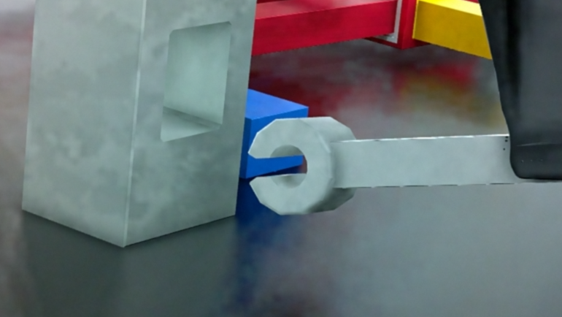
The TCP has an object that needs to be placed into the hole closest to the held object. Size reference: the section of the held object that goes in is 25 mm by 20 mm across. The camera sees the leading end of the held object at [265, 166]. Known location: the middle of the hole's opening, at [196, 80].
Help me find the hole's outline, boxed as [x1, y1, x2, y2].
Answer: [160, 20, 232, 142]
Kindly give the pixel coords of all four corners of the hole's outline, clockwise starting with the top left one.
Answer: [169, 30], [232, 20], [221, 128], [160, 142]
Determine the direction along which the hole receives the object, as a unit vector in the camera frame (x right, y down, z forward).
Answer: [-0.78, -0.25, 0.58]
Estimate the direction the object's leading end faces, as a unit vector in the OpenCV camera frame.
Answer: [-0.88, 0.03, 0.48]
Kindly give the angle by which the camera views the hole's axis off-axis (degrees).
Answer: 51.8
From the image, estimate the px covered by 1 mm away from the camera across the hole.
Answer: 2.3
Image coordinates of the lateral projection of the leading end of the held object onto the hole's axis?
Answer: [261, 100]
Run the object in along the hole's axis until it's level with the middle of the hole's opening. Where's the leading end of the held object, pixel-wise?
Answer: [201, 145]
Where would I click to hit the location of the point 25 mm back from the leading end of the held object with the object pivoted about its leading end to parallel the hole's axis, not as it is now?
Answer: [340, 190]
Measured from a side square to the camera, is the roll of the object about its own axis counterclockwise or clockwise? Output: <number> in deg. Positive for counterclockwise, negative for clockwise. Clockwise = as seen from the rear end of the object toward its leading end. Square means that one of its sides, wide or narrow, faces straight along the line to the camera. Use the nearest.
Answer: +1.6
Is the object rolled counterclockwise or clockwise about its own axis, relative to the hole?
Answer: clockwise
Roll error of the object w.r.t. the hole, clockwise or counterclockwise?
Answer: clockwise
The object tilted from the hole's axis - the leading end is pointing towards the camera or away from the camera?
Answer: towards
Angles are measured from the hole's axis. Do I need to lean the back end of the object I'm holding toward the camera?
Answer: Yes.
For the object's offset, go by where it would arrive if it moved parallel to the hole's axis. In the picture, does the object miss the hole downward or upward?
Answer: It misses downward in the picture.
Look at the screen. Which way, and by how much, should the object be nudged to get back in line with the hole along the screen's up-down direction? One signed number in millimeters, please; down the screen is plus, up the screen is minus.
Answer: -16.4 mm
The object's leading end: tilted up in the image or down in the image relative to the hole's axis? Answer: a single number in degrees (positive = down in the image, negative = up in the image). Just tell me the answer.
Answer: +17.2
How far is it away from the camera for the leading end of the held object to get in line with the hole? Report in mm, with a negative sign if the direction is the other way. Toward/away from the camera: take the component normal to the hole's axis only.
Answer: -10.8
